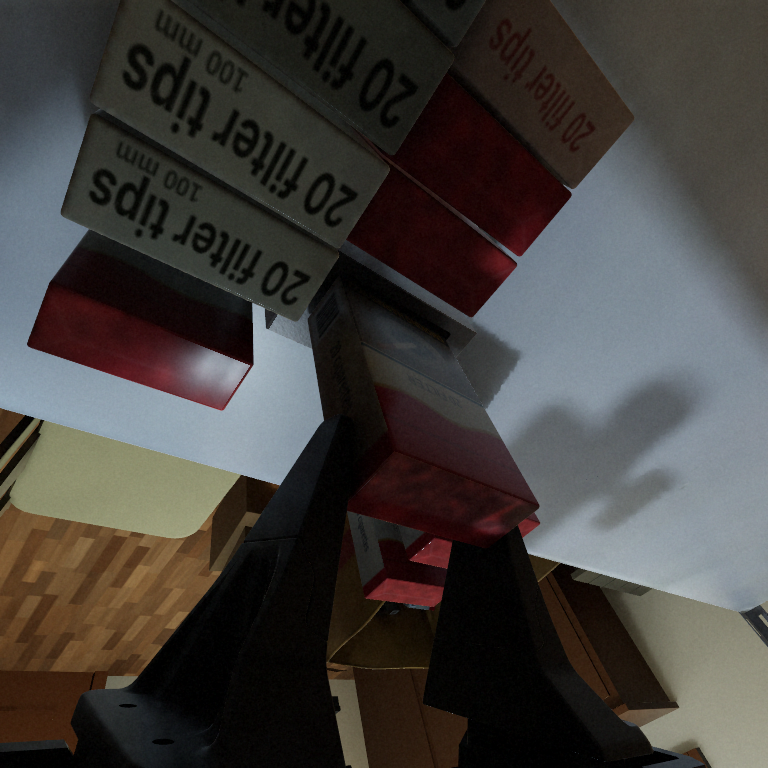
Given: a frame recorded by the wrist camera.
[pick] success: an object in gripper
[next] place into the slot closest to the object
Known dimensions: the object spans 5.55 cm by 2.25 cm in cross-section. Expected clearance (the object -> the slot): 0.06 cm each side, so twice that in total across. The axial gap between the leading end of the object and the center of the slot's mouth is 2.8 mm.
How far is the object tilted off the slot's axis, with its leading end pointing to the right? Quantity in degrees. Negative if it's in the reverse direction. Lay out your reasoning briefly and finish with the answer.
Leading end at (379, 329)
50 mm back along its center line: (411, 411)
If it were straight, that would be at (414, 410)
The difference has a component of 3.3 px to the left
At about 3.1 px/mm, that's 3.3 / 3.1 = 1.1 mm
Its back end leans asin(1.1 / 50) = 1° that way, so its leading end points to the right
=> 1

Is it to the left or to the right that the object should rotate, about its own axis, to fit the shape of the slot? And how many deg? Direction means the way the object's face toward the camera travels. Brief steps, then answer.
Across its leading end, its midline runs from (363, 348) to (396, 308)
Matched to the slot, that would run from (363, 349) to (395, 307)
So it's rolled about 2° to the right
=> 2° left

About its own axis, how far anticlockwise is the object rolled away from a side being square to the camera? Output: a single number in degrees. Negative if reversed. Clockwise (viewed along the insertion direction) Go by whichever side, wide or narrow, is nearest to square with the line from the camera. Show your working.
Across its leading end, its midline runs from (363, 348) to (396, 308)
Square to the camera, that would run from (353, 339) to (405, 319)
So it's rolled about 34° anticlockwise
=> 34

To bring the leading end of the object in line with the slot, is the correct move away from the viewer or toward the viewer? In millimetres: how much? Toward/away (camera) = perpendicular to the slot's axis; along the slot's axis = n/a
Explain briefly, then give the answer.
Leading end at (379, 329), slot at (385, 327)
Gap along the axis ≈ 2.8 mm
Pushed straight in, it lands at (377, 325)
Its miss has a component of 5.3 px toward the viewer
Scale that way ≈ 2.01 px/mm
Offset = 5.3 / 2.01 = 2.6 mm
=> 2.6 mm away
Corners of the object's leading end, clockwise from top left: (339, 273), (445, 337), (412, 374), (306, 319)
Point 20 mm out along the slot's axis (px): (397, 355)
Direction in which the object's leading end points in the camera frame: [-0.21, -0.63, 0.75]
